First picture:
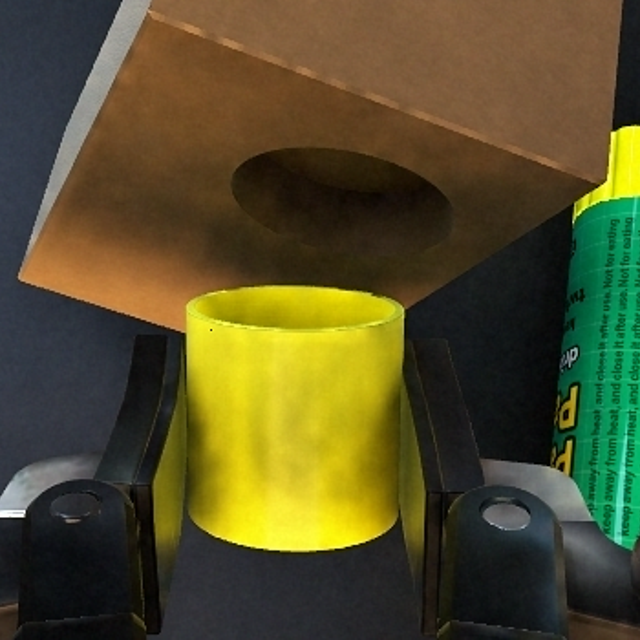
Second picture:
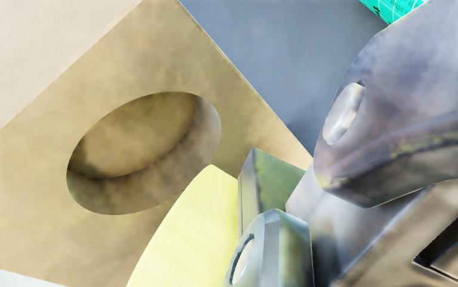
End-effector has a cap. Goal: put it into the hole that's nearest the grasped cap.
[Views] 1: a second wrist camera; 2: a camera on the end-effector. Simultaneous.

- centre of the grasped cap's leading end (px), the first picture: [294, 305]
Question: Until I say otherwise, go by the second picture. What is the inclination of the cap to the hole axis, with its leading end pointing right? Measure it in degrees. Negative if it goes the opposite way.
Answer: -28
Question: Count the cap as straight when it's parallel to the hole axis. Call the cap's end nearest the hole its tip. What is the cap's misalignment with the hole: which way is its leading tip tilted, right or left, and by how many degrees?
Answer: Left, 28 degrees
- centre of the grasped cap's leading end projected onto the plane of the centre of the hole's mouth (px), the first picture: [317, 196]
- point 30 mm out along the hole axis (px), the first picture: [303, 401]
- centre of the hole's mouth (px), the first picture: [341, 205]
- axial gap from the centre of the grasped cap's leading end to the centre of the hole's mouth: 17.4 mm
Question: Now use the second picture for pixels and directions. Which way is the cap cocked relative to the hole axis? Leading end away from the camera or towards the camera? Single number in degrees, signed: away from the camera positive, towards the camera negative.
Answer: -22
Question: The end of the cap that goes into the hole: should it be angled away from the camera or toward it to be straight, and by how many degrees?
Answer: Away from the camera, 22°
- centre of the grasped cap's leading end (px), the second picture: [169, 235]
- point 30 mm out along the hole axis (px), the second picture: [219, 278]
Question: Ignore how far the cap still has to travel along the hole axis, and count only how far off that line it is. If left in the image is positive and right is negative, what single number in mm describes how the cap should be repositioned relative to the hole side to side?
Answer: -3.9 mm
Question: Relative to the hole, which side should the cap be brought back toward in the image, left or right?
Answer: Right
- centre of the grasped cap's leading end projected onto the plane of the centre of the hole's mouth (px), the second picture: [133, 170]
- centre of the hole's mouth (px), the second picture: [148, 157]
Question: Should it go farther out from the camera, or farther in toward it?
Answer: Farther in toward the camera, 0.9 mm.
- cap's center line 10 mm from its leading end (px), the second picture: [216, 265]
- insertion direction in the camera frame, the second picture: [-0.48, -0.66, 0.58]
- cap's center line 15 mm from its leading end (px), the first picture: [293, 411]
